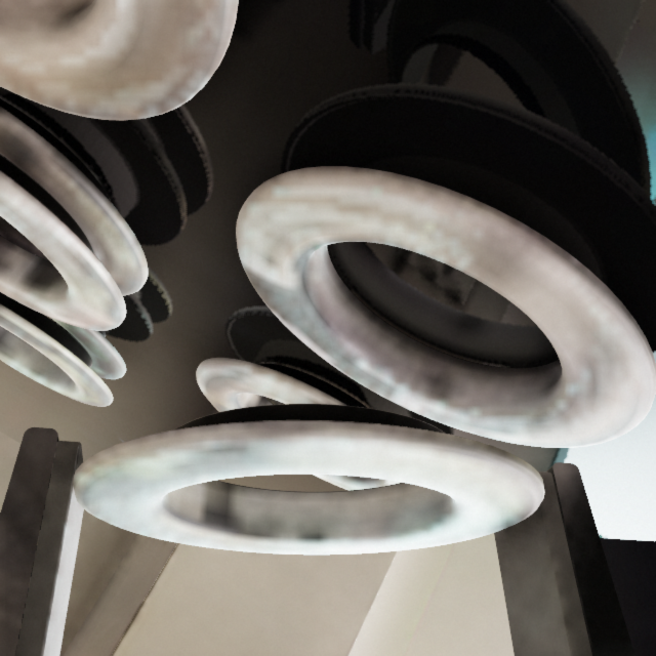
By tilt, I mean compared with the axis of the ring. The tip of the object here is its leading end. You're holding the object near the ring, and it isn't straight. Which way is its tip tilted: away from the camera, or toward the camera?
away
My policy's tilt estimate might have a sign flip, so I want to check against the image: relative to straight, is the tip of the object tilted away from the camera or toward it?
The tip is tilted away from the camera.
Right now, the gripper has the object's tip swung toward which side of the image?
Left
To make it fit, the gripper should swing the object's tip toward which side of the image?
Right
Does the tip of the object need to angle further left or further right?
Further right
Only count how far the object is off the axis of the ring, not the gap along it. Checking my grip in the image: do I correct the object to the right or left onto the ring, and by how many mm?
Right, 6.7 mm
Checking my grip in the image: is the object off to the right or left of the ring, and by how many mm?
Left, 6.7 mm
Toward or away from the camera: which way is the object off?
Away from the camera
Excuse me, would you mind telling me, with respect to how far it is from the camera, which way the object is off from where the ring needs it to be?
Too far from the camera
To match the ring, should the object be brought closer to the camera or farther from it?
Closer
